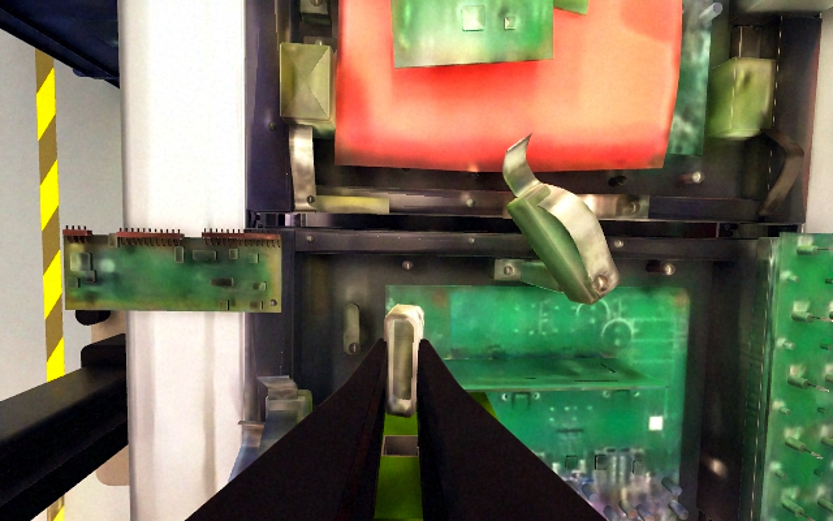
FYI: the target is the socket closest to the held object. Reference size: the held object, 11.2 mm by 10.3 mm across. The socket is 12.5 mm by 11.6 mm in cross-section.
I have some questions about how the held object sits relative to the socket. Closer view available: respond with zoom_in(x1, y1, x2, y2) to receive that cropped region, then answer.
zoom_in(280, 290, 500, 510)
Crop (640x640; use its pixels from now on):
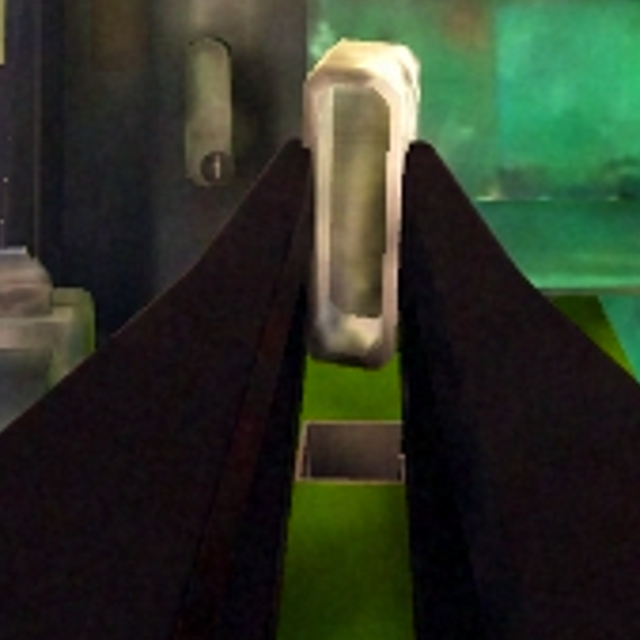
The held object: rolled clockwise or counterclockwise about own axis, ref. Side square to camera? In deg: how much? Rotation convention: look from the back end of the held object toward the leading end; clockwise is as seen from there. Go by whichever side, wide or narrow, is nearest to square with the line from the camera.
12° clockwise
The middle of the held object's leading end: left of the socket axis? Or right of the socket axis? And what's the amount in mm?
0.1 mm left
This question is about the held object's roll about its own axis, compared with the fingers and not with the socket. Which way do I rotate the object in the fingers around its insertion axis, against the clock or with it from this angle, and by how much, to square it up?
Against the clock, 13°
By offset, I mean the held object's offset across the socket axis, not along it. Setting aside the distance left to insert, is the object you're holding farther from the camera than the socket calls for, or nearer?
Nearer
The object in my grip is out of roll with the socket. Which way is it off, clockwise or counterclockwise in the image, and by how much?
Clockwise, by 11°.
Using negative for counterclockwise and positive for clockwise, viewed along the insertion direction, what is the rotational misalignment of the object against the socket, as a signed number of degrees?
+11°
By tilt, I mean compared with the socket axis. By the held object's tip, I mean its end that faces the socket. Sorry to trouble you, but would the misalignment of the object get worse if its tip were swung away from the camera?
Yes
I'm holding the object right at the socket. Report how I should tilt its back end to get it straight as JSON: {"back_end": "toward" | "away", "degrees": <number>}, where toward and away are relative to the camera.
{"back_end": "away", "degrees": 9}
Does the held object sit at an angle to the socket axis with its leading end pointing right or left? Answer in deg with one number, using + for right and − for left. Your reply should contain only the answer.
-1
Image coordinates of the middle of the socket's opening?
[354, 450]
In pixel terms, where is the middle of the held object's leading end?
[355, 338]
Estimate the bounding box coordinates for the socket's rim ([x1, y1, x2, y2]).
[300, 422, 405, 480]
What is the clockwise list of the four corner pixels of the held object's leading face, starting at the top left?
[324, 307], [406, 319], [390, 373], [301, 359]
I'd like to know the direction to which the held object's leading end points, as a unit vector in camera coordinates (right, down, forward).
[-0.04, 0.98, 0.20]
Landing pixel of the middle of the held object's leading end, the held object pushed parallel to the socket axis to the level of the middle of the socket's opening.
[353, 471]
